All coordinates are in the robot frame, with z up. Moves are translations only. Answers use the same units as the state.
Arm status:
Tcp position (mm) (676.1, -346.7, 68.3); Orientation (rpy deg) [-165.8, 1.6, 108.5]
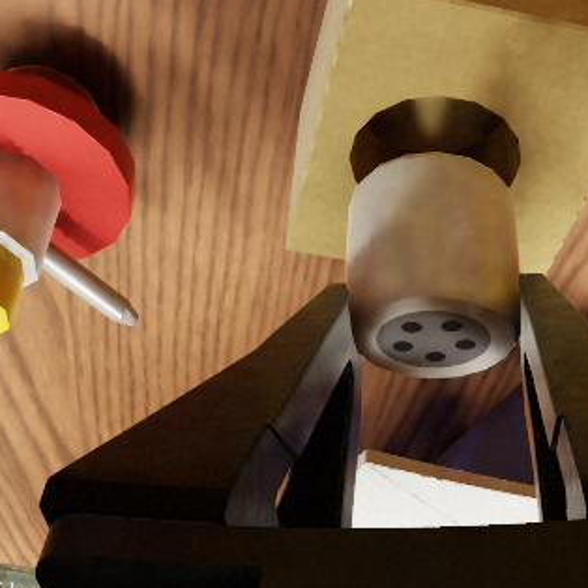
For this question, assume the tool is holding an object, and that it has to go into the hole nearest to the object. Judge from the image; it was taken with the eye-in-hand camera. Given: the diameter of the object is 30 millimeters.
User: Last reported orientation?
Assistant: [-165.8, 1.6, 108.5]

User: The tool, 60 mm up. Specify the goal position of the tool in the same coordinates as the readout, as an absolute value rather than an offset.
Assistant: (676.1, -346.7, 128.3)
